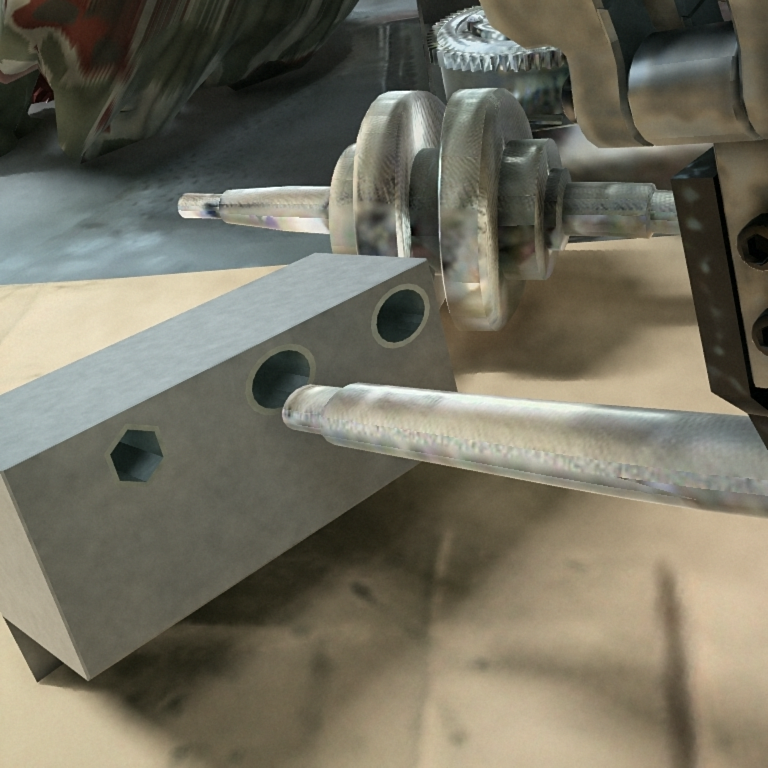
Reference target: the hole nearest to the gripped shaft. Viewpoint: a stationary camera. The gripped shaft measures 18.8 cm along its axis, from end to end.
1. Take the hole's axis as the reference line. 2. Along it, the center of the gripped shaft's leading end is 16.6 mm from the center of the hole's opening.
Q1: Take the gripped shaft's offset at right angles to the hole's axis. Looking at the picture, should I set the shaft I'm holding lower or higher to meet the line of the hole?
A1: higher
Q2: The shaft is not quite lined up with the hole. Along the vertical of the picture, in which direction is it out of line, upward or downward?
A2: Downward
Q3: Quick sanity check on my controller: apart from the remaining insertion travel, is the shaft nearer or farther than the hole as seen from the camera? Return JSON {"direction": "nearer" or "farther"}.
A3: {"direction": "nearer"}
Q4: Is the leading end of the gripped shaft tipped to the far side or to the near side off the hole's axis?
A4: far side
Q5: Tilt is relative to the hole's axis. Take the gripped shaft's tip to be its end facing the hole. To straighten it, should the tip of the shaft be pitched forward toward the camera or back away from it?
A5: The tip should be pitched forward toward the camera.
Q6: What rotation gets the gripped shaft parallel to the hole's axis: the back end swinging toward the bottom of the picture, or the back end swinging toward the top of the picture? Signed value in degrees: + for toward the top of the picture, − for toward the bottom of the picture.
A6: -3
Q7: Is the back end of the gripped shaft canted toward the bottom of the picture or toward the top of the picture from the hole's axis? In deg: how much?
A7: up, 3 degrees
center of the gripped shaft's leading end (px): (304, 407)
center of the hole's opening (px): (281, 379)
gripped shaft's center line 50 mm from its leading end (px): (467, 429)
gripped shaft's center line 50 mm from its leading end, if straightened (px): (470, 446)
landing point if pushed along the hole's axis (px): (261, 396)
